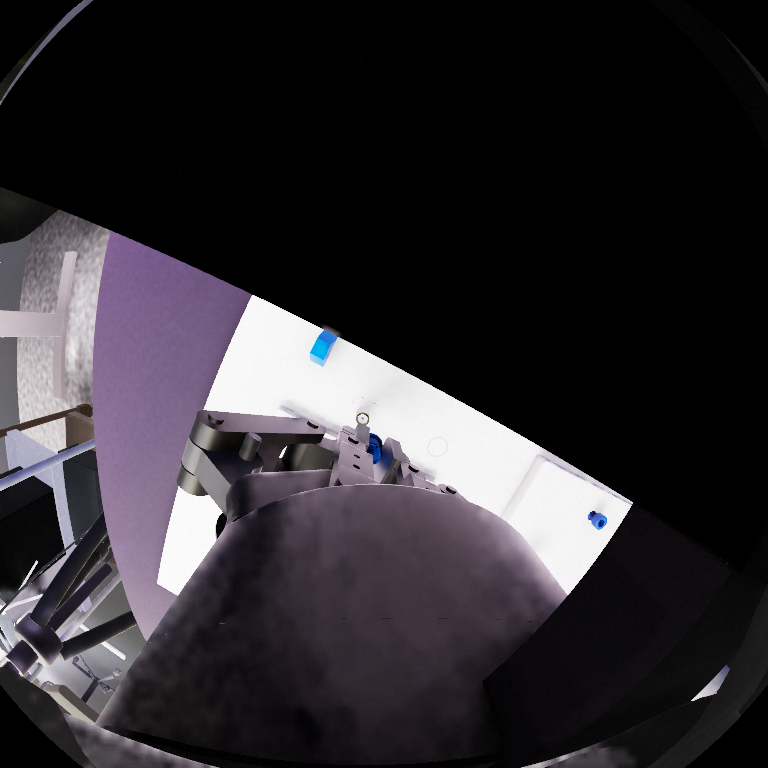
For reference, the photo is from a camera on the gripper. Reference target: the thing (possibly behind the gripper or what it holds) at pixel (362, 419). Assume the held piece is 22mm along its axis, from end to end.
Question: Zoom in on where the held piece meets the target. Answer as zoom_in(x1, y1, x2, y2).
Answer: zoom_in(310, 390, 410, 490)
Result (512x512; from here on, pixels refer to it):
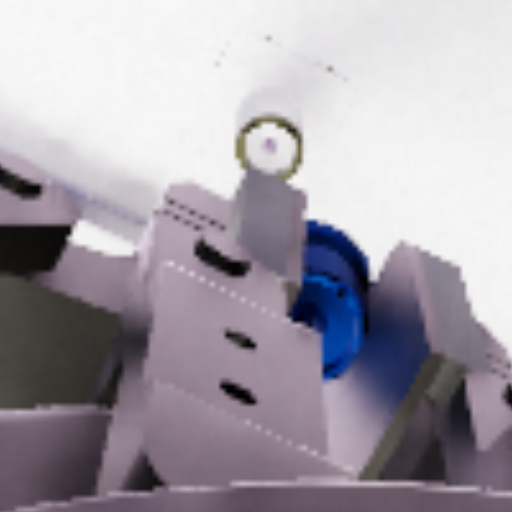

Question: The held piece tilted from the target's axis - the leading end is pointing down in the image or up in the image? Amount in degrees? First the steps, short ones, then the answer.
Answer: Leading end at (310,277)
10 mm back along its center line: (307,310)
If it were straight, that would be at (312,305)
The difference has a component of 5.2 px down in the image
At about 8.87 px/mm, that's 5.2 / 8.87 = 0.6 mm
Its back end leans asin(0.6 / 10) = 3° that way, so its leading end points up in the image
=> Up, 3°

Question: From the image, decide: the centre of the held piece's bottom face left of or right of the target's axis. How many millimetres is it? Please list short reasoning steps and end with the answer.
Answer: Leading end at (310,277), target at (269,150)
Gap along the axis ≈ 12.7 mm
Pushed straight on, it lands at (308,245)
Its miss has a component of 38.0 px right
Scale that way ≈ 8.46 px/mm
Offset = 38.0 / 8.46 = 4.5 mm
=> Right, 4.5 mm

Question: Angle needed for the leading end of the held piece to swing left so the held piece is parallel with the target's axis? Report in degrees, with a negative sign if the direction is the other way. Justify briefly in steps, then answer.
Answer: Leading end at (310,277)
10 mm back along its center line: (307,310)
If it were straight, that would be at (312,305)
The difference has a component of 4.6 px left
At about 9.41 px/mm, that's 4.6 / 9.41 = 0.5 mm
Its back end leans asin(0.5 / 10) = 3° that way, so its leading end points right
=> 3

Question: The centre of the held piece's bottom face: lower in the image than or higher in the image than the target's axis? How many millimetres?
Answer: Lower, 11.6 mm
